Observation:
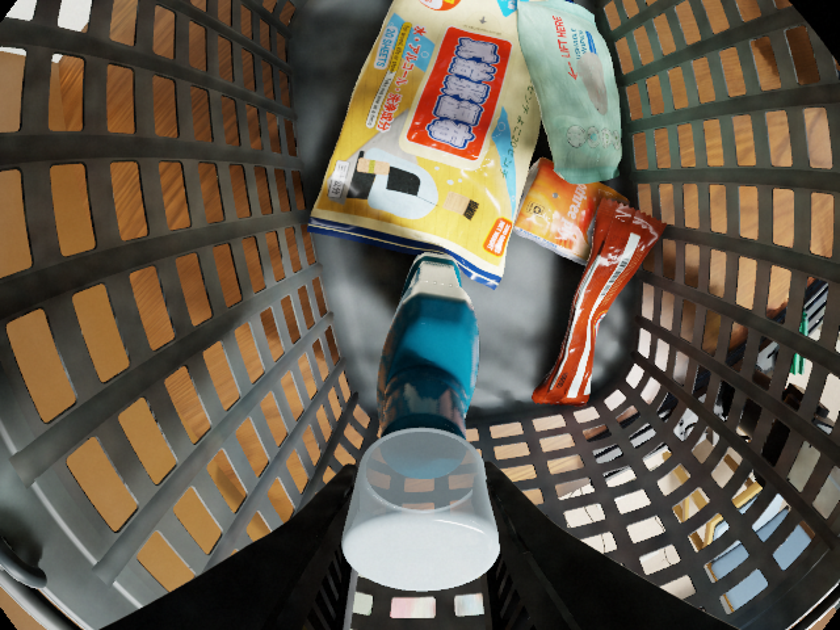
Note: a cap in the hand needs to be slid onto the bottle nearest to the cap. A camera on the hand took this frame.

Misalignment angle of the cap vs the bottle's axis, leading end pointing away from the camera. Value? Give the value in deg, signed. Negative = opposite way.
0

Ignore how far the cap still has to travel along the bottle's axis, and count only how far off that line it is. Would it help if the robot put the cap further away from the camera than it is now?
Yes

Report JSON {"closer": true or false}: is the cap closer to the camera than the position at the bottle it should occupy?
{"closer": true}

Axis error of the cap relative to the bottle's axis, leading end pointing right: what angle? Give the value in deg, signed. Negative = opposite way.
-1
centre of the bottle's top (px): (423, 451)
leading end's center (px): (422, 475)
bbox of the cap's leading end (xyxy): [359, 426, 484, 513]
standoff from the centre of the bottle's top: 11.7 mm
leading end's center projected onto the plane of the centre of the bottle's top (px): (423, 447)
